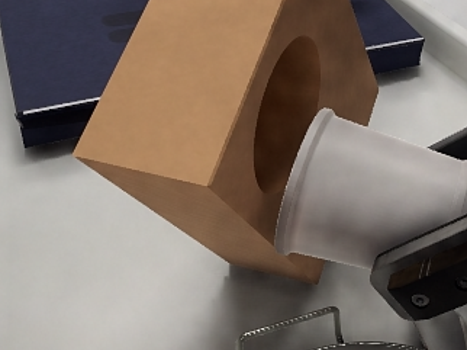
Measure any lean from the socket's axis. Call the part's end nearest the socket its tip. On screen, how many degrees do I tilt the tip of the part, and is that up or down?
4°, down
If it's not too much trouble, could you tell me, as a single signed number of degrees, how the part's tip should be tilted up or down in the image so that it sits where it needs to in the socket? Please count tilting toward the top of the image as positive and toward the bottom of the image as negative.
-4°
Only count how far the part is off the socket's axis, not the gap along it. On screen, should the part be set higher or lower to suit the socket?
higher
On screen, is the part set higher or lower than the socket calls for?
lower
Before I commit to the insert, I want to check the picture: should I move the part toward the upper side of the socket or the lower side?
Move it toward the upper side in the picture.
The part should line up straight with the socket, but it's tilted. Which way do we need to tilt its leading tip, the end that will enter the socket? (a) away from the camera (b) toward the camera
a
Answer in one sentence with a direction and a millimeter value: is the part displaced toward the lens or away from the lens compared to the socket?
It is displaced 5 mm away from the lens.
